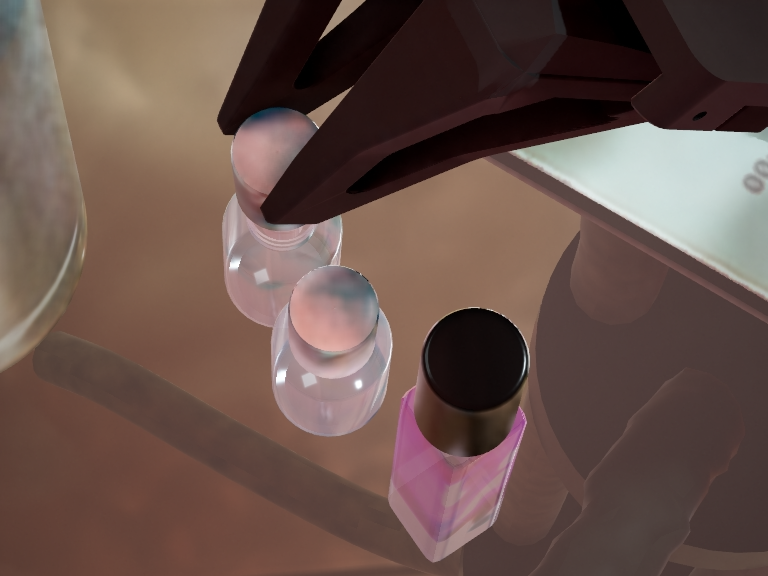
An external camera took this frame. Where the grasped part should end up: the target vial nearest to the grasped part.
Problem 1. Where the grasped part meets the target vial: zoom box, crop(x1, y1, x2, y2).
crop(210, 120, 380, 290)
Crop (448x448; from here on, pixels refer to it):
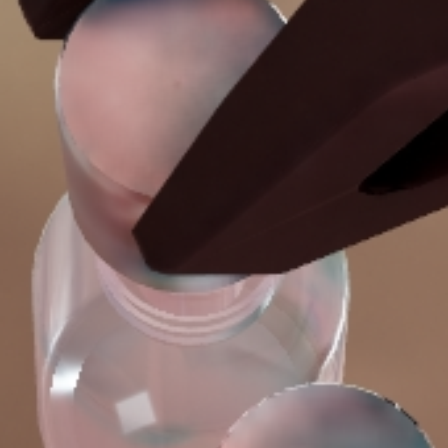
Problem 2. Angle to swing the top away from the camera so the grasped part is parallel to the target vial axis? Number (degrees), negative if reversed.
0
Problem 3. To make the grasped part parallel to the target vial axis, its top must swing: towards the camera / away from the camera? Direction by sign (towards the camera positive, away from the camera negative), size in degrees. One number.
0
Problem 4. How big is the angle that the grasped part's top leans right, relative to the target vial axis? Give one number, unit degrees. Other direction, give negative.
-1
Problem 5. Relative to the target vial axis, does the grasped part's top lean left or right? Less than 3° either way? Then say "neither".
neither
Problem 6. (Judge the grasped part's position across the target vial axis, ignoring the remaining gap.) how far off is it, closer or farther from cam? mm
closer, 3.2 mm
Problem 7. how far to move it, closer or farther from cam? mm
farther, 3.2 mm
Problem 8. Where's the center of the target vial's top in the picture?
[191, 215]
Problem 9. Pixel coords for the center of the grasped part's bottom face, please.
[187, 178]
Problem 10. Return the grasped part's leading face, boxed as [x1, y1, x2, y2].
[67, 64, 306, 292]
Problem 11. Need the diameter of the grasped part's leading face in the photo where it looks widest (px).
241 px
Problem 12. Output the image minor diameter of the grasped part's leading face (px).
228 px
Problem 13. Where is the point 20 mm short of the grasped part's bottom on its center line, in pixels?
[181, 90]
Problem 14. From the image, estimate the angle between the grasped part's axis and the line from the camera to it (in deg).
17°
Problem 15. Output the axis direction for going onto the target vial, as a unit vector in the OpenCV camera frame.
[-0.04, 0.26, 0.96]
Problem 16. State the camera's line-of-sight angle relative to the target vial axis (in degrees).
17°
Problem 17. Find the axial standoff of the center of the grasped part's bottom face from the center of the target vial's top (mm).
19.4 mm
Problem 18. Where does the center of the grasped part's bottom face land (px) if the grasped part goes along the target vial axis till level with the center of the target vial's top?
[186, 258]
